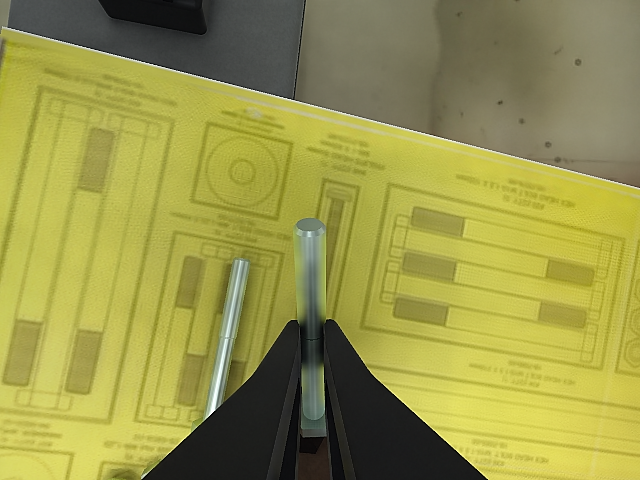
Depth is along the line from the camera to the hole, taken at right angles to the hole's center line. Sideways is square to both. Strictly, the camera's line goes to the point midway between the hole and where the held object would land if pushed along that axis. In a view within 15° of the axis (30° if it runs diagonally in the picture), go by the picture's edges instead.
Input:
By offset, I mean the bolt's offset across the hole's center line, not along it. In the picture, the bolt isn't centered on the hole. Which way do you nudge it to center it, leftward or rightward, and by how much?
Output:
Leftward, 1.9 mm

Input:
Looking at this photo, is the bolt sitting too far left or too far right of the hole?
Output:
It's sitting too far right.

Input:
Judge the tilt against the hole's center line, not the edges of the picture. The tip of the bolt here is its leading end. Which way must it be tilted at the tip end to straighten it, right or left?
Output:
left

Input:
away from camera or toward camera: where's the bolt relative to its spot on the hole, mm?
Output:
away from camera, 2.9 mm
